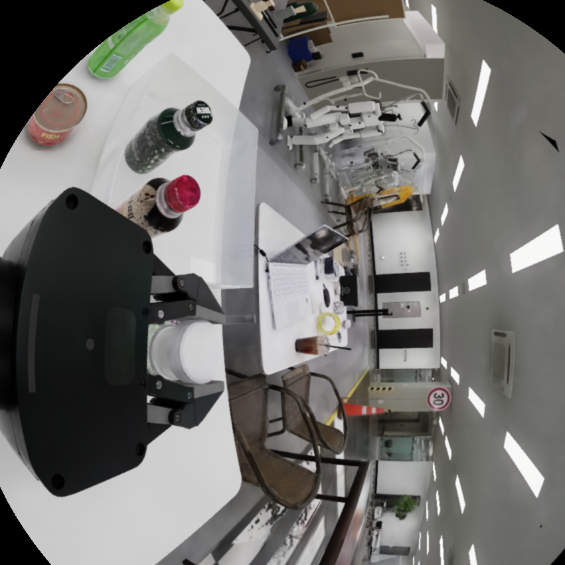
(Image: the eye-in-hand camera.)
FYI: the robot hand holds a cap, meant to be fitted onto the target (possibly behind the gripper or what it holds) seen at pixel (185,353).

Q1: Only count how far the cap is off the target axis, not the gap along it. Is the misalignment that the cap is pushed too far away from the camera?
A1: No

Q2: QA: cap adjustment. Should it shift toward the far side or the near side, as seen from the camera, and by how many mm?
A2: Far side, 11 mm

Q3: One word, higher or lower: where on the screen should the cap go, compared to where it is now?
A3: lower

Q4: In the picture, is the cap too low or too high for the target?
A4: It's too high in the picture.
